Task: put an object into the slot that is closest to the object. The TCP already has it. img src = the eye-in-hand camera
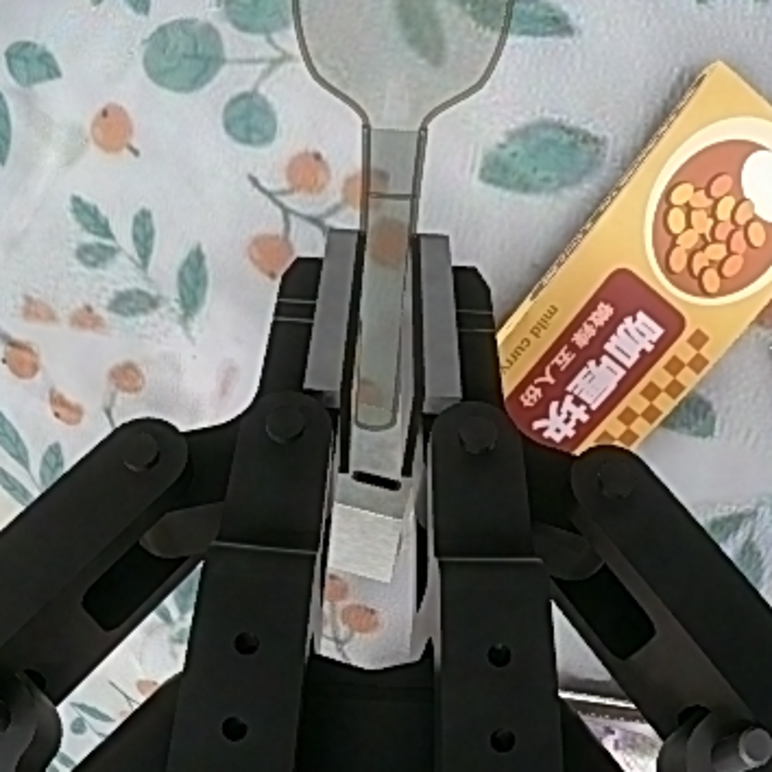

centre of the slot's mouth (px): (376, 480)
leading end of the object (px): (373, 429)
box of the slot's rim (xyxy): [356, 472, 397, 489]
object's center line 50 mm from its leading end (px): (383, 289)
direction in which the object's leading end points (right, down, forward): [-0.02, 0.62, 0.79]
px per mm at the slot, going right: 3.6
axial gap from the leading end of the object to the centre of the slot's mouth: 29.3 mm
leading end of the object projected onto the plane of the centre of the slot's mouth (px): (368, 486)
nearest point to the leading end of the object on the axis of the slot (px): (382, 424)
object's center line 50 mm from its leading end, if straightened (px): (386, 284)
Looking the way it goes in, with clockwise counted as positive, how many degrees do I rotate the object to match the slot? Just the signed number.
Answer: +13
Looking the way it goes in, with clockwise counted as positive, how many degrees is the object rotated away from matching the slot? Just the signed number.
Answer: -13
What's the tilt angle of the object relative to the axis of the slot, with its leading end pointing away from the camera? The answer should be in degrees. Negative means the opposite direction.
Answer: 1
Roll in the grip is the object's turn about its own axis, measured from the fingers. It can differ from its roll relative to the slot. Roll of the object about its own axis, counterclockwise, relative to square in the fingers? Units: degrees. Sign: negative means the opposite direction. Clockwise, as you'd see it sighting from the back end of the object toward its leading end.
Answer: 0
